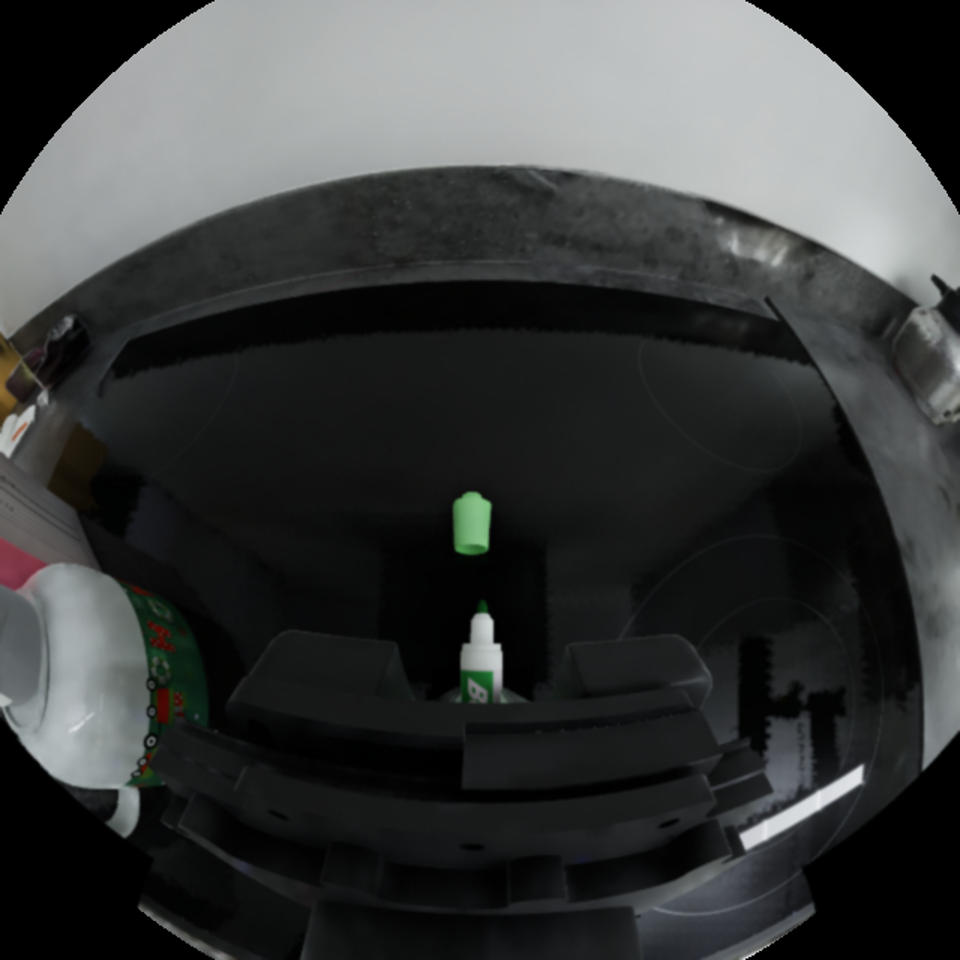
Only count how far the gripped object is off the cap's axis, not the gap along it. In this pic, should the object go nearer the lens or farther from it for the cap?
Farther
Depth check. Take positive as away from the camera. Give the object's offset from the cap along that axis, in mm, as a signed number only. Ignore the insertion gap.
-6.3
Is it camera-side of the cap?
Yes.
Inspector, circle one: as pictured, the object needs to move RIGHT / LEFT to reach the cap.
Left
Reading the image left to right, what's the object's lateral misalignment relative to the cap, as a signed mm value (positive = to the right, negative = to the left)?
+5.3 mm
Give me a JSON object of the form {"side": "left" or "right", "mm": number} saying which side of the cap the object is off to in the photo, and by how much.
{"side": "right", "mm": 5.3}
